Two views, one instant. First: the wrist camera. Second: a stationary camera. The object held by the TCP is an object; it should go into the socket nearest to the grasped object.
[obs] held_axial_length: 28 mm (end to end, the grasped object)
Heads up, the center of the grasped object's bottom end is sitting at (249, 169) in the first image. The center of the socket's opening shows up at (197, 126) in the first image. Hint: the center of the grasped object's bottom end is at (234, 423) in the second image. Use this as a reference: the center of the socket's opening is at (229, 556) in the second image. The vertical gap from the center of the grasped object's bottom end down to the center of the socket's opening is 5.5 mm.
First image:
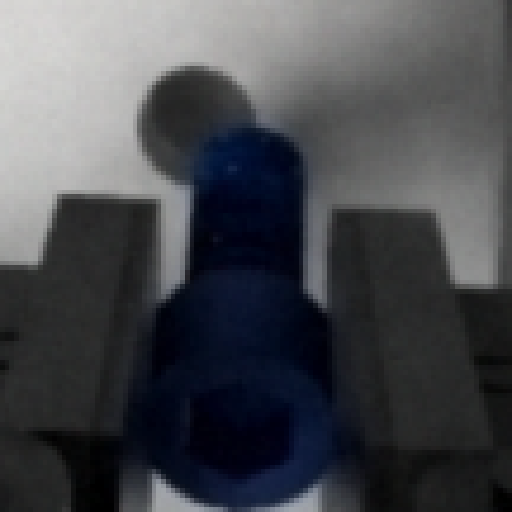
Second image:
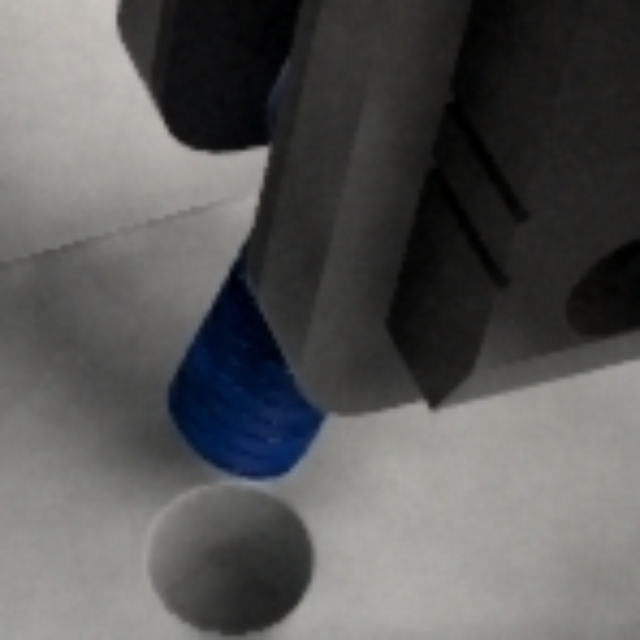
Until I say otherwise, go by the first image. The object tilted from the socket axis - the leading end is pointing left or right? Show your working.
Leading end at (249, 169)
20 mm back along its center line: (241, 347)
If it were straight, that would be at (229, 240)
The difference has a component of 10.6 px right
At about 15.27 px/mm, that's 10.6 / 15.27 = 0.7 mm
Its rear end leans asin(0.7 / 20) = 2° that way, so its leading end points left
So: Left
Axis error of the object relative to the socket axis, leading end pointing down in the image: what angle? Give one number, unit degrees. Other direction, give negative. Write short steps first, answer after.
Leading end at (249, 169)
20 mm back along its center line: (241, 347)
If it were straight, that would be at (229, 240)
The difference has a component of 112.6 px down in the image
At about 15.5 px/mm, that's 112.6 / 15.5 = 7.3 mm
Its rear end leans asin(7.3 / 20) = 21° that way, so its leading end points up in the image
So: -21
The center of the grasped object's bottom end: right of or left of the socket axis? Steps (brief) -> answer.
Leading end at (249, 169), socket at (197, 126)
Gap along the axis ≈ 5.5 mm
Pushed straight in, it lands at (254, 153)
Its miss has a component of 57.1 px right
Scale that way ≈ 13.1 px/mm
Offset = 57.1 / 13.1 = 4.4 mm
So: Right
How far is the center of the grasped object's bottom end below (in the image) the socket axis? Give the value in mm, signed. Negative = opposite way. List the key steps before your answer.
Leading end at (249, 169), socket at (197, 126)
Gap along the axis ≈ 5.5 mm
Pushed straight in, it lands at (254, 153)
Its miss has a component of 25.2 px down in the image
Scale that way ≈ 13.27 px/mm
Offset = 25.2 / 13.27 = 1.9 mm
So: 1.9
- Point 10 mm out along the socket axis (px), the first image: (185, 155)
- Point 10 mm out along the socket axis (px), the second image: (239, 454)
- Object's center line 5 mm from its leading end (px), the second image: (269, 360)
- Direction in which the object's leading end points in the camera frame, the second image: [-0.38, 0.80, 0.46]
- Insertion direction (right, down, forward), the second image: [-0.07, 0.75, 0.66]
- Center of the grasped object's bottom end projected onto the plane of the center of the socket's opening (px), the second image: (229, 478)
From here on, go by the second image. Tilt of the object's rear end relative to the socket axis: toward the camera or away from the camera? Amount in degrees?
Away, 12°
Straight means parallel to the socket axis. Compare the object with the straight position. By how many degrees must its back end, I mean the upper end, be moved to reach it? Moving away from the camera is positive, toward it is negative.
-12°
